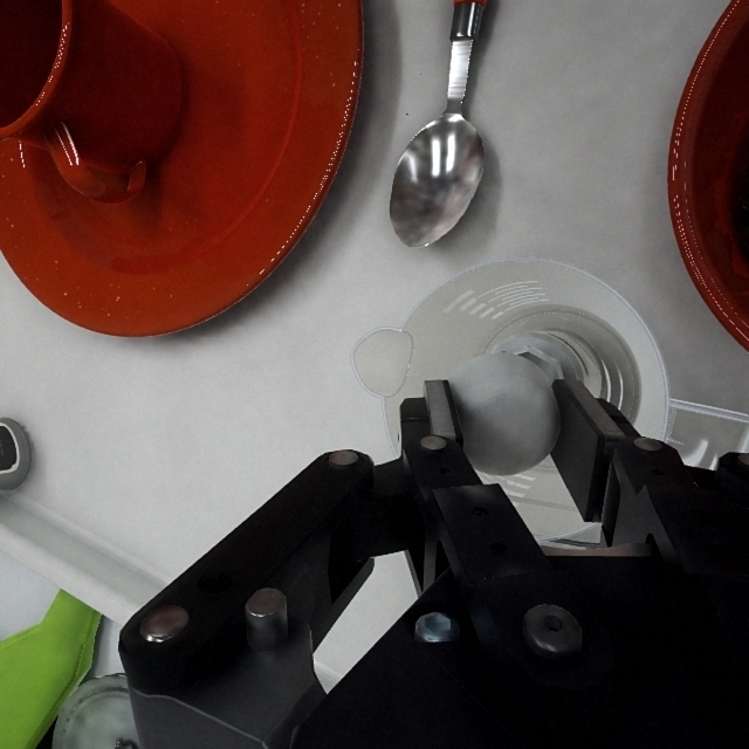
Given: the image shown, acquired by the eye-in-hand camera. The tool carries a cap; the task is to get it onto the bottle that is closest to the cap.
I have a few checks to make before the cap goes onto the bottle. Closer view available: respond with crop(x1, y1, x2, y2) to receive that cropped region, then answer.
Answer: crop(410, 310, 620, 520)
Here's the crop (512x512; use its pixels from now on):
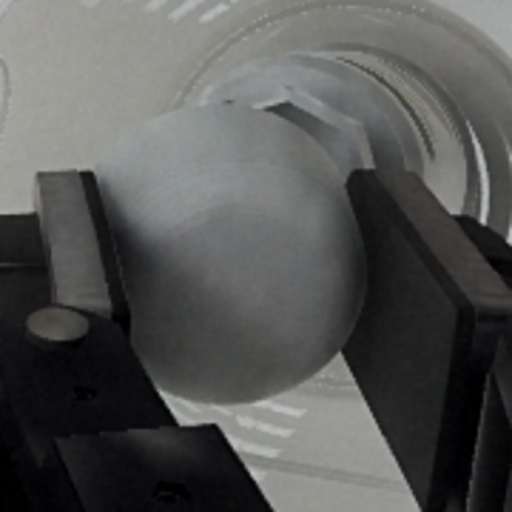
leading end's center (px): (210, 236)
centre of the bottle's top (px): (268, 187)
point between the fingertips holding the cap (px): (209, 251)
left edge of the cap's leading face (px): (70, 255)
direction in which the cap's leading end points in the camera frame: [0.01, -0.36, 0.93]
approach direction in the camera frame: [0.40, -0.01, 0.92]
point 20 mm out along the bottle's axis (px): (237, 193)
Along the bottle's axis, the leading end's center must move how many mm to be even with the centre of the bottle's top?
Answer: Hard to tell when looking along the axis: roughly 14 to 34 mm. A look from the side would settle it.
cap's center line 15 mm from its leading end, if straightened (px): (179, 246)
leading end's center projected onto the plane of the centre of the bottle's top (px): (252, 224)
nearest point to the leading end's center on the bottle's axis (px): (228, 194)
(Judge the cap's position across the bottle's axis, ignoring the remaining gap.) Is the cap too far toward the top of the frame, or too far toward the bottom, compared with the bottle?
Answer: Too far toward the bottom
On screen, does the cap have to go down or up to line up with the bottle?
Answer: Up
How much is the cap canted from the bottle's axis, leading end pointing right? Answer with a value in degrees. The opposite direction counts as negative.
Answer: -21
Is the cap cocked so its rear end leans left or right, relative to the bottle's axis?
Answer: right
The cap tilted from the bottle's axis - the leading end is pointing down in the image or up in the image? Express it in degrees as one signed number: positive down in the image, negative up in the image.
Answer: -20
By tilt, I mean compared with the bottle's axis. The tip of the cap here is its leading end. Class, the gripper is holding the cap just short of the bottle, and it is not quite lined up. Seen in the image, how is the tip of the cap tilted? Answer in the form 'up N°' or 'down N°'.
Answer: up 20°
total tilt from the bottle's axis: 30°
